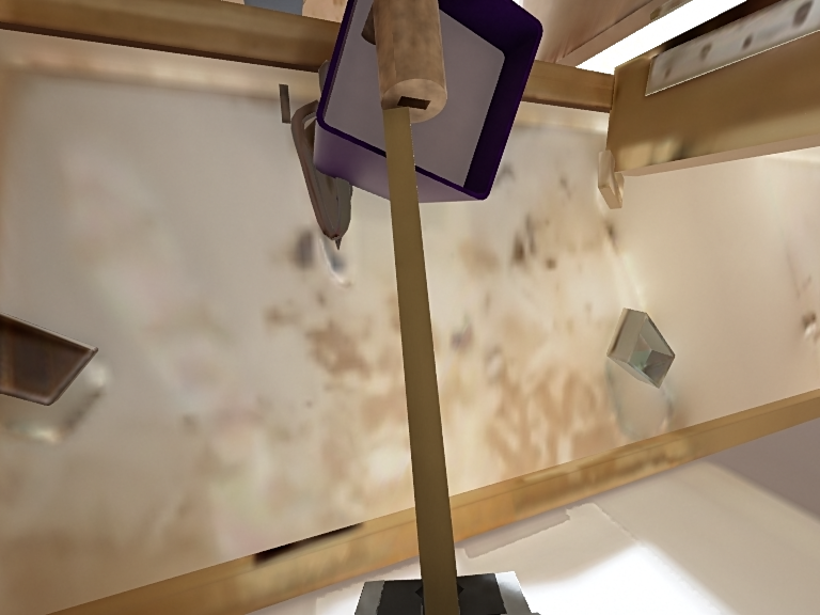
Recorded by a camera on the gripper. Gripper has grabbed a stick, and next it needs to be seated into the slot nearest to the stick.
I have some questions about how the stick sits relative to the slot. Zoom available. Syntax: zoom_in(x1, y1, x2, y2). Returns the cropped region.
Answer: zoom_in(340, 70, 490, 220)
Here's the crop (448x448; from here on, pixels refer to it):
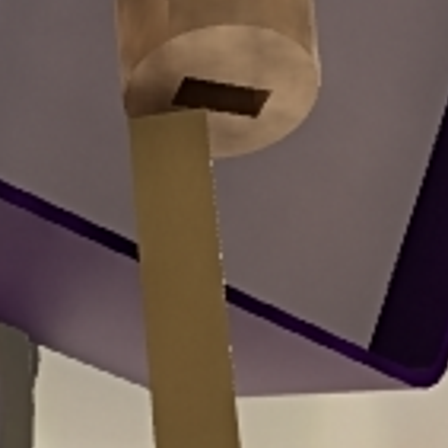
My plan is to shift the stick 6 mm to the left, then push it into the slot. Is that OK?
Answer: Not yet. That move goes the wrong way. Swing the stick's tail end 9 deg further from the camera, pivoting on its leading end. Roll it 24 deg clockwise, as seen from its tail end. Move the stick 6 mm to the right. Then push it straight in.
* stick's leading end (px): (168, 123)
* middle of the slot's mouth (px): (221, 97)
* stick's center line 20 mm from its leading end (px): (182, 275)
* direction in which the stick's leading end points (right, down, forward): [-0.09, -0.97, 0.23]
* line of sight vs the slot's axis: 55 deg
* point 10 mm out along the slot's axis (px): (229, 181)
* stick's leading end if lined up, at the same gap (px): (223, 117)
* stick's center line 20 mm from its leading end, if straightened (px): (182, 291)
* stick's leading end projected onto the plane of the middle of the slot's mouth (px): (166, 103)
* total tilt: 9 deg
